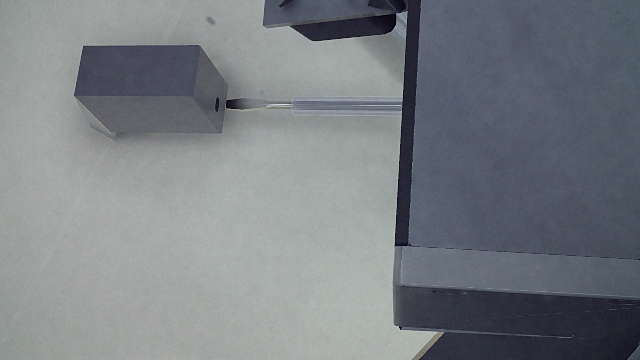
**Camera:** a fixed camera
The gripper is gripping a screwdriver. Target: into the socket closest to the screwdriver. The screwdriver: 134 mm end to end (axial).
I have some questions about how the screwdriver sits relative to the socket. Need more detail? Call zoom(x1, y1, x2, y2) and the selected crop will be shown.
zoom(210, 50, 320, 160)
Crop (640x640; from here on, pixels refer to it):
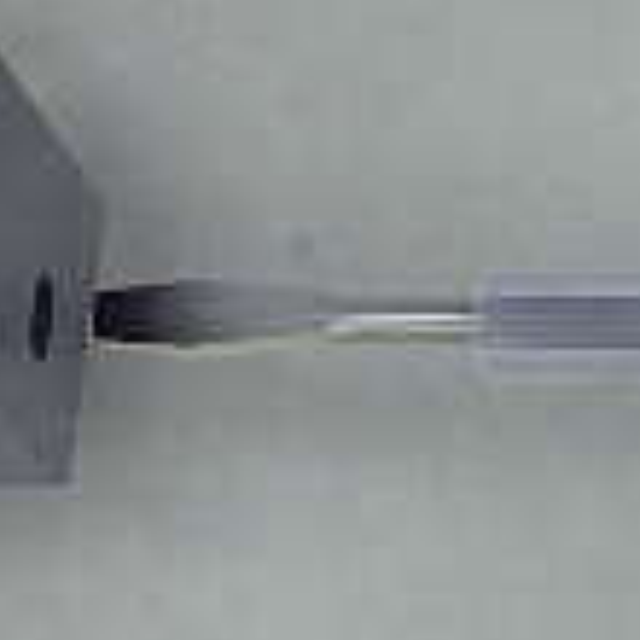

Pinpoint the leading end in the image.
[94, 318]

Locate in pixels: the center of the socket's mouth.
[42, 315]

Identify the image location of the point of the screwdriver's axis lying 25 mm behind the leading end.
[522, 322]

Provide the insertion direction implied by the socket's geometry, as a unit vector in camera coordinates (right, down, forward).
[-0.97, -0.02, 0.24]

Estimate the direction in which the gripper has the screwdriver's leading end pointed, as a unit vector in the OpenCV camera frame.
[-0.98, -0.02, 0.20]

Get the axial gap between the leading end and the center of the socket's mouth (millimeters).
0.7 mm

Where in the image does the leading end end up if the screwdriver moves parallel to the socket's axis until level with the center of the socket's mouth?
[82, 318]

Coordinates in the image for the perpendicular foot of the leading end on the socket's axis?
[54, 315]

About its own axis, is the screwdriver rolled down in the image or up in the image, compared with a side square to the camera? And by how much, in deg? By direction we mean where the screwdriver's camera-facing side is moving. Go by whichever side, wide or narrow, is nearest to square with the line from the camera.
Hard to tell from this view: probably between 55° up and 18° up. A closer look or another angle would help.

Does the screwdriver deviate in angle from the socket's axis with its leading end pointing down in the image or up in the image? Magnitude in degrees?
0°

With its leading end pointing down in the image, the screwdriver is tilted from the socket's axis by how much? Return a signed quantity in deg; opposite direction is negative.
0

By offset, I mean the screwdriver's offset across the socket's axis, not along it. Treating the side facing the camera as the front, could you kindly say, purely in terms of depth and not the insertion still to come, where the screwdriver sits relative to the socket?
Behind it

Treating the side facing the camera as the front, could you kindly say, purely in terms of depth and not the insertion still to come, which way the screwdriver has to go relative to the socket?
Toward the front
